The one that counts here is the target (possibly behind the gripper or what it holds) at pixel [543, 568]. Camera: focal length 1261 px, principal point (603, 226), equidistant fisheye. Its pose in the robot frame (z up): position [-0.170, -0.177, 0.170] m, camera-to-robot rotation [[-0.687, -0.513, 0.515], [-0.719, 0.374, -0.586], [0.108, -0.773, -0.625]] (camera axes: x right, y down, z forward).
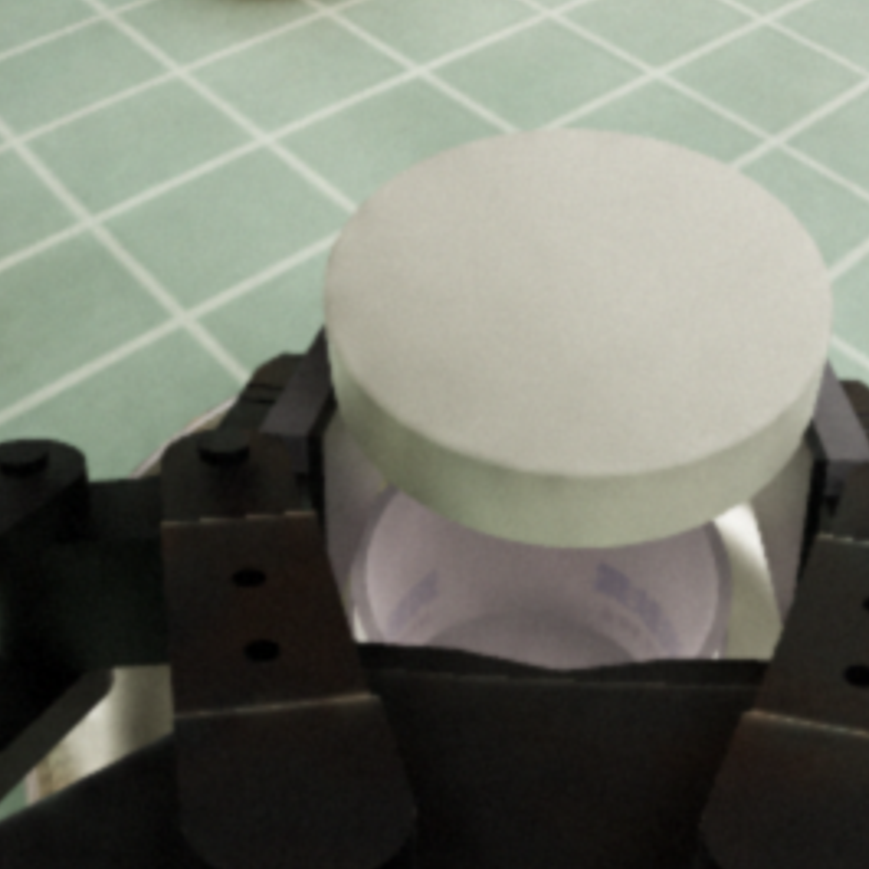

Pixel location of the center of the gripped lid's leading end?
(575, 352)
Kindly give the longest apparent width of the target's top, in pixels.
382
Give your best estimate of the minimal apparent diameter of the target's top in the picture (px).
308
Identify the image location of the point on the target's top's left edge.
(353, 541)
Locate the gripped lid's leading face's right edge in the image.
(816, 372)
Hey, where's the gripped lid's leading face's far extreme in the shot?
(594, 203)
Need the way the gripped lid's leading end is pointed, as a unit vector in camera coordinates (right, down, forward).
[-0.05, 0.77, 0.63]
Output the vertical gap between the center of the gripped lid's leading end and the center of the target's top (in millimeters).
26.0
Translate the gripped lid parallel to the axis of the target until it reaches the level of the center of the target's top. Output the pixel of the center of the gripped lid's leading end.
(556, 501)
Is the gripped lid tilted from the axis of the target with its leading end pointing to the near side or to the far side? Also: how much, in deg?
0°
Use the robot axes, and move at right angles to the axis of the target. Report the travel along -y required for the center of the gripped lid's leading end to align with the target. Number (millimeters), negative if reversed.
-8.1
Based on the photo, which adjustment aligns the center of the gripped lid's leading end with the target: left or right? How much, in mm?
0.5 mm left
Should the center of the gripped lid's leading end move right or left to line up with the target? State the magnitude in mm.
0.5 mm left
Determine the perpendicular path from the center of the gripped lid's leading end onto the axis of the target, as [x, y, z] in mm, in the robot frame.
[-6.6, 8.1, 0.0]
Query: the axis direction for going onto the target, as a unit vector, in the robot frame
[0.00, 0.00, -1.00]
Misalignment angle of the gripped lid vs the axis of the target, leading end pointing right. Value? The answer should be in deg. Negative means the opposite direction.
3
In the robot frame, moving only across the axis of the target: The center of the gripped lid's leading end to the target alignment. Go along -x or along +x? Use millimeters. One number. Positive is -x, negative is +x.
6.6
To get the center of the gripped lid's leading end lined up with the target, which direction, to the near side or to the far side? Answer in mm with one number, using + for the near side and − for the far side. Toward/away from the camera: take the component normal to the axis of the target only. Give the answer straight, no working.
10.4
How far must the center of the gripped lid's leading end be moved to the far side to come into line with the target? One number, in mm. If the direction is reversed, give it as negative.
-10.4
